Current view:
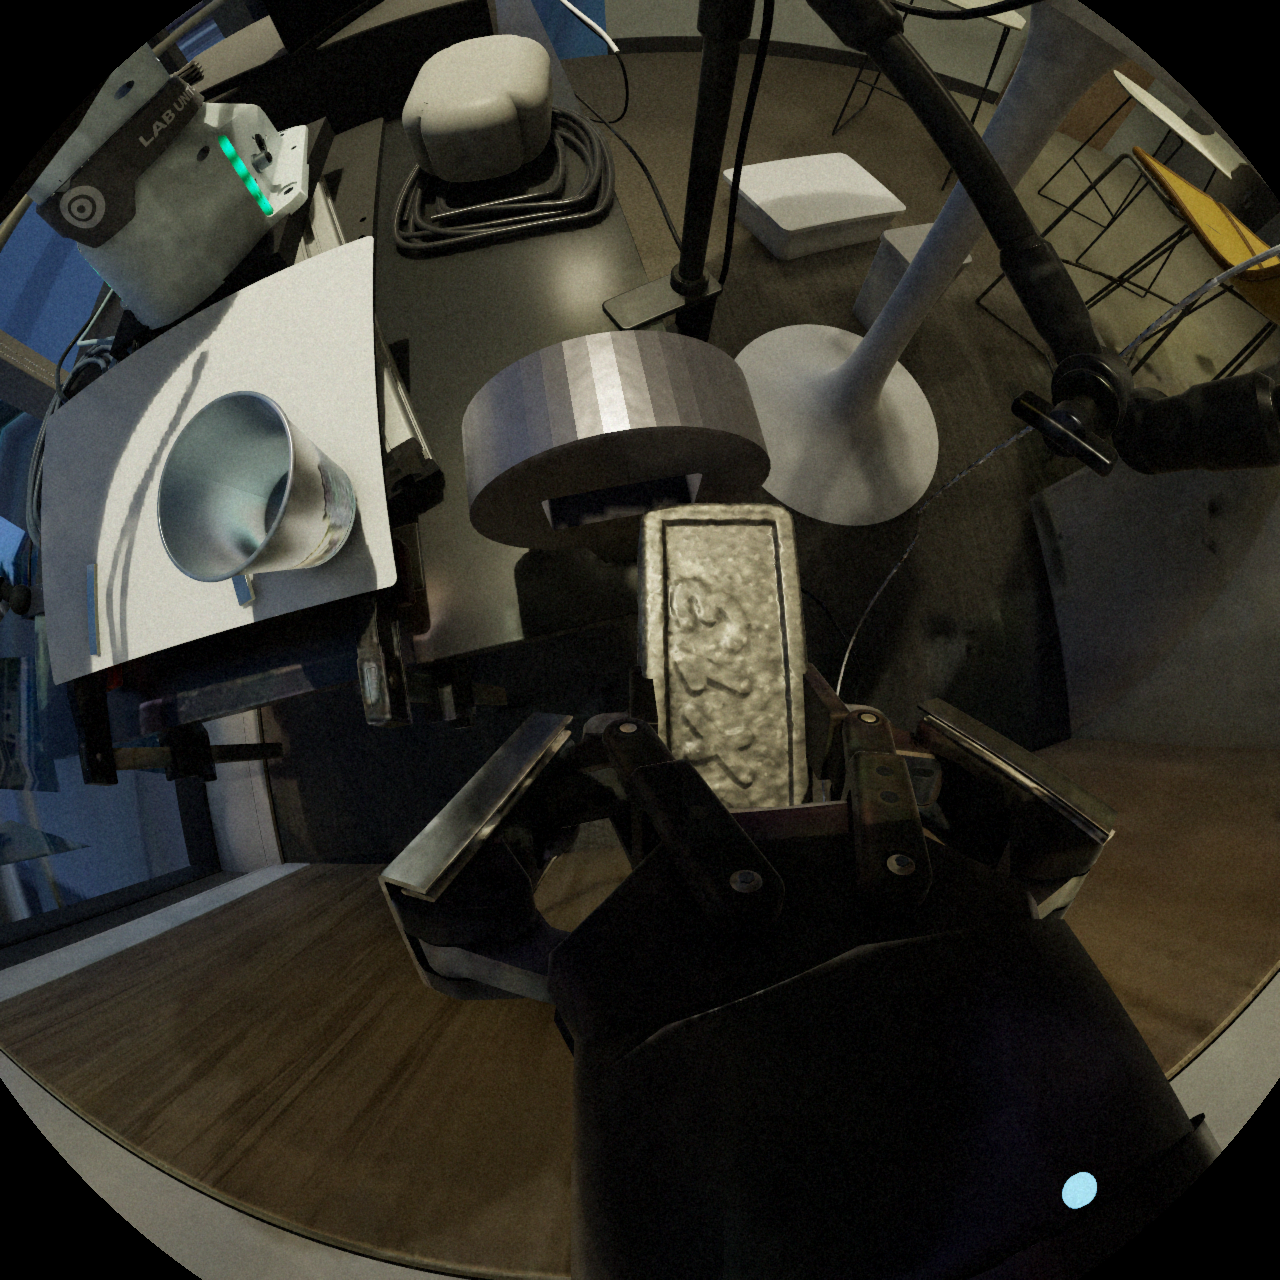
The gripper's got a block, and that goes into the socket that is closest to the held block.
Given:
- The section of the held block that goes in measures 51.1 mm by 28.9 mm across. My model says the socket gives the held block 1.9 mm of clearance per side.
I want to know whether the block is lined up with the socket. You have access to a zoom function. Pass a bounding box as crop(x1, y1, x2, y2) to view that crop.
crop(380, 310, 920, 850)
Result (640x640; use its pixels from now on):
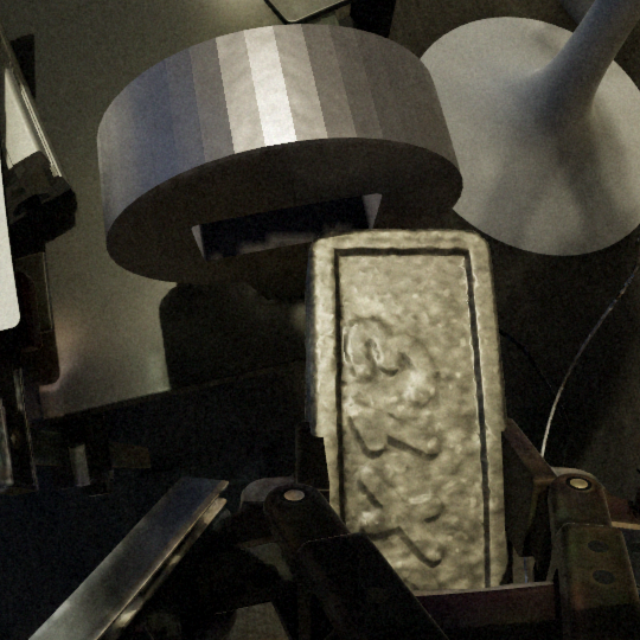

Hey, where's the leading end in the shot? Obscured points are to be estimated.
[393, 245]

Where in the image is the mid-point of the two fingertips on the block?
[402, 448]

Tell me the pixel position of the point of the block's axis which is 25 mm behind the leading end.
[398, 327]

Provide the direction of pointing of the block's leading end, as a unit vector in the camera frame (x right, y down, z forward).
[-0.02, -0.98, 0.18]

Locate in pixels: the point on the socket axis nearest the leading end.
[294, 265]

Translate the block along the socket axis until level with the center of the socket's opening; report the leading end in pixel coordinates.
[384, 208]

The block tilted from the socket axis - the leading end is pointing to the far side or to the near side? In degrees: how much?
6 degrees to the far side

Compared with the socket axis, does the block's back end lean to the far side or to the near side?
Near side

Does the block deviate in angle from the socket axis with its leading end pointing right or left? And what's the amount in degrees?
9 degrees right

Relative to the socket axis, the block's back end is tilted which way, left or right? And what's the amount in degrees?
9 degrees left

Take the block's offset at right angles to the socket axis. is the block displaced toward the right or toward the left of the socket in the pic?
toward the right

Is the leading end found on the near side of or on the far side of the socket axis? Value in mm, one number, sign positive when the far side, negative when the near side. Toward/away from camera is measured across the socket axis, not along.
-0.2

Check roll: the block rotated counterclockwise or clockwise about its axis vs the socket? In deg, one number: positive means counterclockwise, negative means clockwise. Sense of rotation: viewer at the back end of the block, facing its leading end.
-1

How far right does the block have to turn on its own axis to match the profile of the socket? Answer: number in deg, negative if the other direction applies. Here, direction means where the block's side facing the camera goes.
-1

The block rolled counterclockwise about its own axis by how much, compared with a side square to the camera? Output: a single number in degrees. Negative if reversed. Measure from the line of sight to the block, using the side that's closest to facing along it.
-10
